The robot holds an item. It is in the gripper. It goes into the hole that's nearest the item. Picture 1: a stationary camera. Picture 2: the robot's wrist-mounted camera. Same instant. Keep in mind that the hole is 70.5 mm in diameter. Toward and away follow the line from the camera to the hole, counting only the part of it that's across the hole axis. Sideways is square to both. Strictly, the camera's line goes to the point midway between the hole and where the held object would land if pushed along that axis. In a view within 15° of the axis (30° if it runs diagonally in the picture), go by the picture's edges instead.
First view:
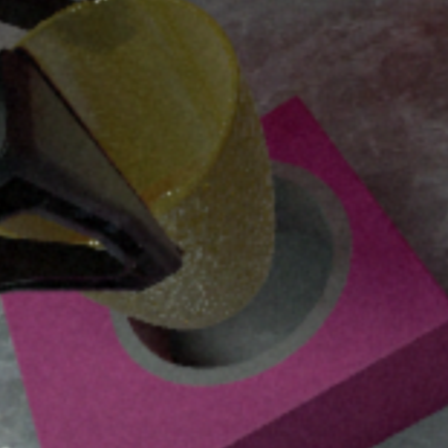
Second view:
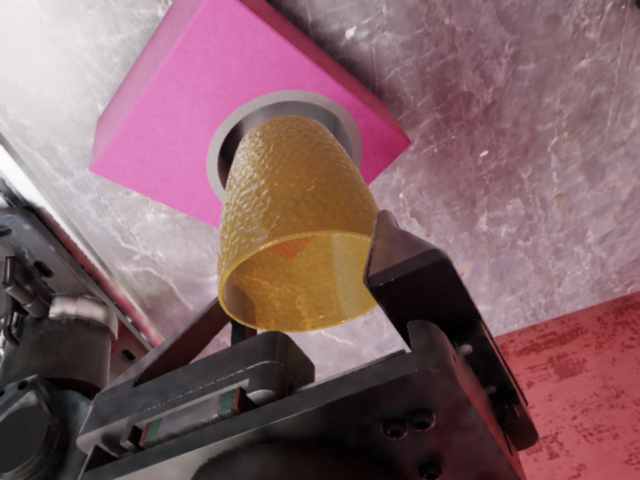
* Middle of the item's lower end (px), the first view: (197, 256)
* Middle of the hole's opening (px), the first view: (223, 265)
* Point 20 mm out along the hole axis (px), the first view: (198, 230)
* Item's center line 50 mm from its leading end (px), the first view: (137, 175)
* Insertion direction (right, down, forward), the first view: [0.43, 0.50, 0.75]
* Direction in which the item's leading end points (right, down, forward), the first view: [0.36, 0.41, 0.84]
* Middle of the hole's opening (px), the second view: (287, 164)
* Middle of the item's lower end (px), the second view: (286, 155)
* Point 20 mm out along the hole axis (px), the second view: (295, 187)
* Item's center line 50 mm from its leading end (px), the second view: (300, 232)
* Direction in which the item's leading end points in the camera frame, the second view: [-0.16, -0.78, 0.60]
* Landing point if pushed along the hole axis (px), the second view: (285, 151)
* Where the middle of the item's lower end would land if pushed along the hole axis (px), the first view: (201, 262)
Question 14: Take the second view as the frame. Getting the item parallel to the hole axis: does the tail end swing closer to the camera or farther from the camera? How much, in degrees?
Closer, 6°
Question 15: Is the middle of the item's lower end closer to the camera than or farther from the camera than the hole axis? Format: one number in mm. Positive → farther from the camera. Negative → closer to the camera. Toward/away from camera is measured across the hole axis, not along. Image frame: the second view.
-8
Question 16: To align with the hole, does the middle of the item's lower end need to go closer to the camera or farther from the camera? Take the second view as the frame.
Farther
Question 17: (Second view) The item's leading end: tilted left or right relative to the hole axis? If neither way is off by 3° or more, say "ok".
Right
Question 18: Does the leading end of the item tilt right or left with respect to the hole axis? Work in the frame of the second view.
Right
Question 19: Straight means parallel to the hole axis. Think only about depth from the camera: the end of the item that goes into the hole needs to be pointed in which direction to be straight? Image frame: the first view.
Toward the camera
